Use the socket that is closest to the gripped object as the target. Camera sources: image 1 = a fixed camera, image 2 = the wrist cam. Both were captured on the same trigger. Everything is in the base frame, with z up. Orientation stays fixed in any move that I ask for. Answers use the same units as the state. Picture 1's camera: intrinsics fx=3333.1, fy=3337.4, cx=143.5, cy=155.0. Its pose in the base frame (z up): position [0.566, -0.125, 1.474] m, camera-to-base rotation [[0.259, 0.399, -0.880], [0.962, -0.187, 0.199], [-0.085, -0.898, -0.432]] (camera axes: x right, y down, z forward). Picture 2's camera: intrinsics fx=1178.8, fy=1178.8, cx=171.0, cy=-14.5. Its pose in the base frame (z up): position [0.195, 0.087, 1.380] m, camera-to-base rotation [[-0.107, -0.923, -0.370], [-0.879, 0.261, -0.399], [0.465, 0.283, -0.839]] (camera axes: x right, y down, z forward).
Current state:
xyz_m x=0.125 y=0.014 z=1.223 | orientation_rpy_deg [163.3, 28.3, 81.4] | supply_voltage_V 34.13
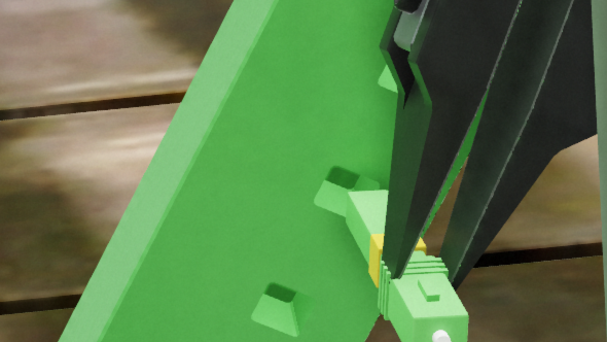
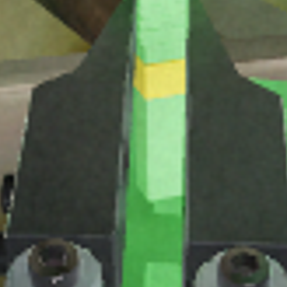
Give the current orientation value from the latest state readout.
[163.3, 28.3, 81.4]
